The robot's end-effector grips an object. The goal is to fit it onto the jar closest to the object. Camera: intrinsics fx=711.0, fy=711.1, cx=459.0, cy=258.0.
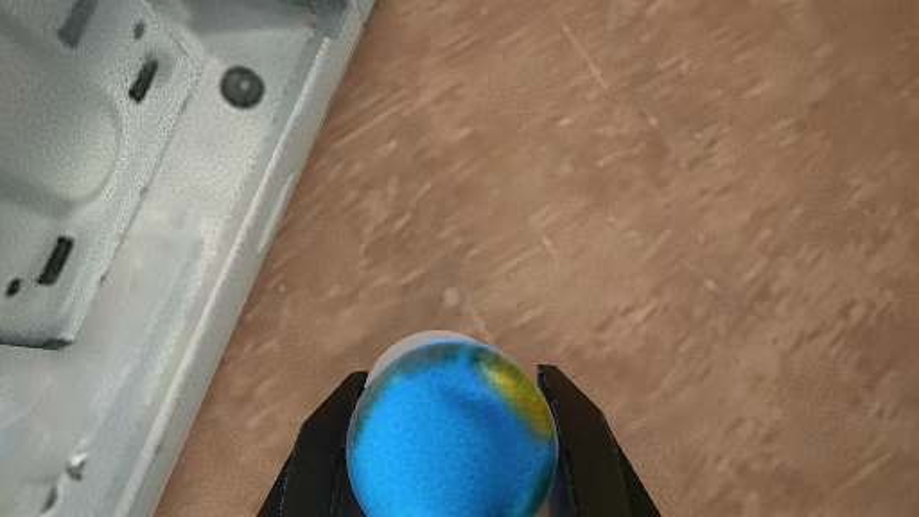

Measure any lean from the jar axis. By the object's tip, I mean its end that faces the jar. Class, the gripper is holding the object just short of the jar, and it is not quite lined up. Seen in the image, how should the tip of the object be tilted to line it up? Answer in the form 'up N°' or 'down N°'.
down 7°

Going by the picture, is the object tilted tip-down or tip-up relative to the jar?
tip-up

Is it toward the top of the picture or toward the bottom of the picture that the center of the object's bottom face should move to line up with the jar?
Up

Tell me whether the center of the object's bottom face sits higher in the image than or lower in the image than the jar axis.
Lower

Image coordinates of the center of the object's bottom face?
x=453, y=431

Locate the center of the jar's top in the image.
x=433, y=407

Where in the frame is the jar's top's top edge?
x=433, y=334

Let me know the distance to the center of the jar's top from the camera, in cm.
13.5 cm

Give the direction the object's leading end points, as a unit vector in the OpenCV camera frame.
[0.01, 0.07, 1.00]

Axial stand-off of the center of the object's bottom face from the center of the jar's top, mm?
Hard to tell when looking along the axis: roughly 1 to 16 mm. A side view would settle it.

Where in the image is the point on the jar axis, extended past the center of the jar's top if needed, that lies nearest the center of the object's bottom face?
x=431, y=407
